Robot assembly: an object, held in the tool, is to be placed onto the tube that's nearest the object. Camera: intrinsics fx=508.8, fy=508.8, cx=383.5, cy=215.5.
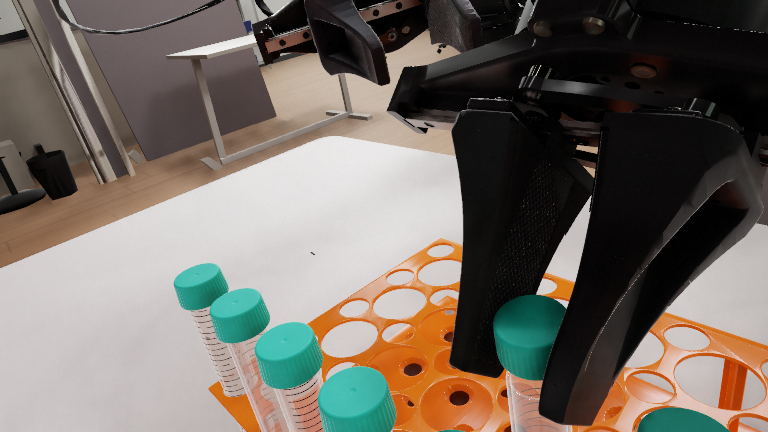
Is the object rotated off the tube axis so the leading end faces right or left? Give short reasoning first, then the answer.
Leading end at (536, 348)
10 mm back along its center line: (531, 323)
If it were straight, that would be at (534, 319)
The difference has a component of 3.7 px left
At about 3.94 px/mm, that's 3.7 / 3.94 = 0.9 mm
Its tail end leans asin(0.9 / 10) = 5° that way, so its leading end points right
=> Right
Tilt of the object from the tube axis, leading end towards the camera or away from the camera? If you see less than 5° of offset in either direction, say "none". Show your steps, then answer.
Leading end at (536, 348)
10 mm back along its center line: (531, 323)
If it were straight, that would be at (534, 319)
The difference has a component of 3.3 px towards the camera
At about 2.41 px/mm, that's 3.3 / 2.41 = 1.4 mm
Its tail end leans asin(1.4 / 10) = 8° that way, so its leading end points away from the camera
=> Away
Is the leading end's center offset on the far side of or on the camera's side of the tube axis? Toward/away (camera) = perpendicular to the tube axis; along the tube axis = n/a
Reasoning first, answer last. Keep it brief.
Leading end at (536, 348), tube at (537, 377)
Gap along the axis ≈ 3.9 mm
Pushed straight on, it lands at (537, 359)
Its miss has a component of 17.7 px away from the camera
Scale that way ≈ 2.65 px/mm
Offset = 17.7 / 2.65 = 6.7 mm
=> Far side
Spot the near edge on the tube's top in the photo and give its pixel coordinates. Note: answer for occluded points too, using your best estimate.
(539, 401)
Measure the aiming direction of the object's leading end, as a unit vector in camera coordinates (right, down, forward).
[0.29, 0.81, 0.51]
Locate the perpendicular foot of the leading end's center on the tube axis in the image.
(536, 366)
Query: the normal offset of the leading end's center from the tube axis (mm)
6.7
